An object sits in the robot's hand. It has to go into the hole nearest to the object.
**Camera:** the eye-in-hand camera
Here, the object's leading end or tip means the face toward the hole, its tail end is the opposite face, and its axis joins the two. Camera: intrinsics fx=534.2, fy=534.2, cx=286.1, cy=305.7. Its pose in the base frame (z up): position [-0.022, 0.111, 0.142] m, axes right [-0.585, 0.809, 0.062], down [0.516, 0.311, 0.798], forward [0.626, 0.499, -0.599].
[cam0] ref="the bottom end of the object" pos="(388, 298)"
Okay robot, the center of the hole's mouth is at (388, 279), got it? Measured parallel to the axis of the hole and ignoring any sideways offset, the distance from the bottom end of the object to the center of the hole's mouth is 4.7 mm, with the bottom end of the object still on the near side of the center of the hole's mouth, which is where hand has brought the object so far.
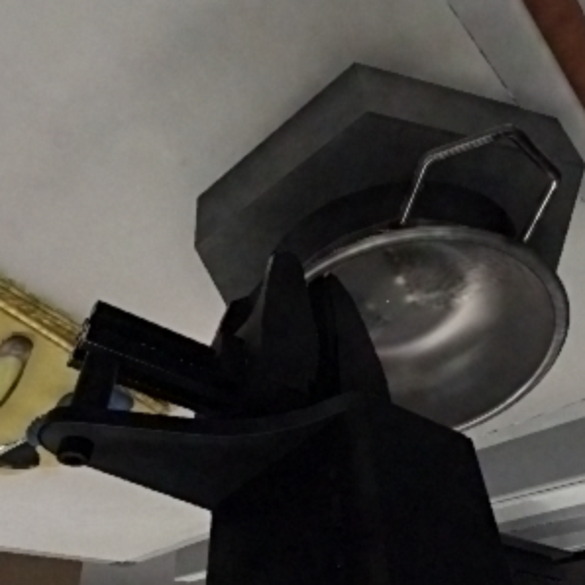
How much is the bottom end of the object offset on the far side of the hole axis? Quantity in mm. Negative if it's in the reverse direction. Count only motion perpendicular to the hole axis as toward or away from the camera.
5.0

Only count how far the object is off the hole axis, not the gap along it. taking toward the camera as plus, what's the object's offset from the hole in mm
-5.0 mm

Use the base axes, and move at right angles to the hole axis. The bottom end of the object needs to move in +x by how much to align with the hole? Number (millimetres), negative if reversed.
-4.3

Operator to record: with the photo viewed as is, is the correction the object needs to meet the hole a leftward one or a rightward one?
Rightward

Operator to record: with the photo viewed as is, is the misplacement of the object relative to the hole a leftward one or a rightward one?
Leftward

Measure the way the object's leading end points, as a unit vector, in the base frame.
[0.14, 0.12, -0.98]

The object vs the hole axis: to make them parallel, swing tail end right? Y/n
no

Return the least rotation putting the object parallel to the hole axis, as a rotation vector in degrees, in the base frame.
[-7, 8, 0]

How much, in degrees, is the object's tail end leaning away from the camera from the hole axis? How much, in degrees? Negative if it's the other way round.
-10

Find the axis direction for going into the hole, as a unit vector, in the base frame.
[0.00, 0.00, -1.00]

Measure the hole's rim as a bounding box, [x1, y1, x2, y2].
[264, 180, 517, 346]

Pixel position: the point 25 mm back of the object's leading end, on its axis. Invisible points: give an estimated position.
(403, 350)

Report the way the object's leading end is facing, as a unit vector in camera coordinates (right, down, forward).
[-0.05, -0.67, 0.74]

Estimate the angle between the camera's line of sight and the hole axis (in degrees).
52°

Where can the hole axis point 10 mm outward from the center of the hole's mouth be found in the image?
(393, 301)

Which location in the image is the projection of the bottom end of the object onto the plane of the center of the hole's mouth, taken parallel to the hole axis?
(386, 288)
